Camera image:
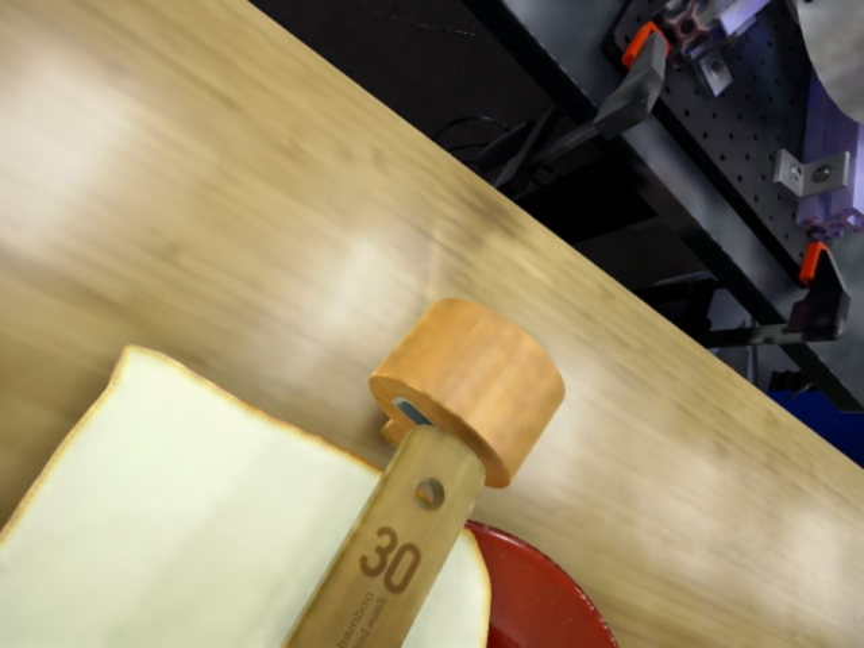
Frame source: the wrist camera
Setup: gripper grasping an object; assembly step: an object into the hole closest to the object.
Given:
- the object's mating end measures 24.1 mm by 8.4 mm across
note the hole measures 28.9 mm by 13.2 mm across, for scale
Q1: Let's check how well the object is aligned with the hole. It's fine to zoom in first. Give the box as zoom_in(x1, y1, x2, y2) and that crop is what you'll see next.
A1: zoom_in(200, 238, 610, 648)
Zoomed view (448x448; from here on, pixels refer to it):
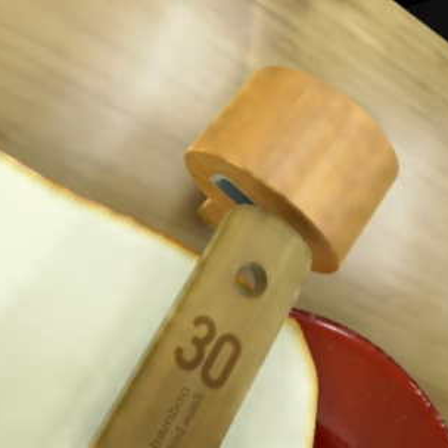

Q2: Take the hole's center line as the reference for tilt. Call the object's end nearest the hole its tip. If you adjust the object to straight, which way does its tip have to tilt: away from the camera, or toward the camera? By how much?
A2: Toward the camera, 4 degrees

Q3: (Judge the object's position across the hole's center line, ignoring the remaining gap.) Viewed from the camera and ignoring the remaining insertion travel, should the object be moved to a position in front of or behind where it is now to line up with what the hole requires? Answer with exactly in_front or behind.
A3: behind

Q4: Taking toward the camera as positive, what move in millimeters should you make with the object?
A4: -18 mm

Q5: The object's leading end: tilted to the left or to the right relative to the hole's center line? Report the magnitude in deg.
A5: Left, 6°

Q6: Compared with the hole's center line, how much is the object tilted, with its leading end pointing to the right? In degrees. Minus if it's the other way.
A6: -6

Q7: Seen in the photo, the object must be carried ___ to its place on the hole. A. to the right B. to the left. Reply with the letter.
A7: B

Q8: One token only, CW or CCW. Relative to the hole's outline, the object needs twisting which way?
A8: CW

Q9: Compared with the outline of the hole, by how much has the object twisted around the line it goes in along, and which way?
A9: Anticlockwise, 4°.

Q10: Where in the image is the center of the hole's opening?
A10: (256, 214)

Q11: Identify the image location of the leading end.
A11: (278, 220)

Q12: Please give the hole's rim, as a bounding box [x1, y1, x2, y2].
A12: [212, 177, 303, 247]

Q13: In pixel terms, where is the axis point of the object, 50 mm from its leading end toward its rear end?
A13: (163, 419)

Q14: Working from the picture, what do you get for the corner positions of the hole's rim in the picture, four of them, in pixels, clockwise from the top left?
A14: (212, 182), (225, 177), (303, 247), (285, 247)

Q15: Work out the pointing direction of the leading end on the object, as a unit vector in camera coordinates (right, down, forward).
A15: [0.50, -0.72, 0.48]

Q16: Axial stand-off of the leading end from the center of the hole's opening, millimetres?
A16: 3 mm

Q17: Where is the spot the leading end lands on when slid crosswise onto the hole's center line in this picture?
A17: (251, 221)

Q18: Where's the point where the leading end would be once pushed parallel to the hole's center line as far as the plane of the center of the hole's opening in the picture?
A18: (284, 212)

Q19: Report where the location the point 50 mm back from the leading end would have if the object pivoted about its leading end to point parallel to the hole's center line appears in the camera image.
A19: (145, 404)
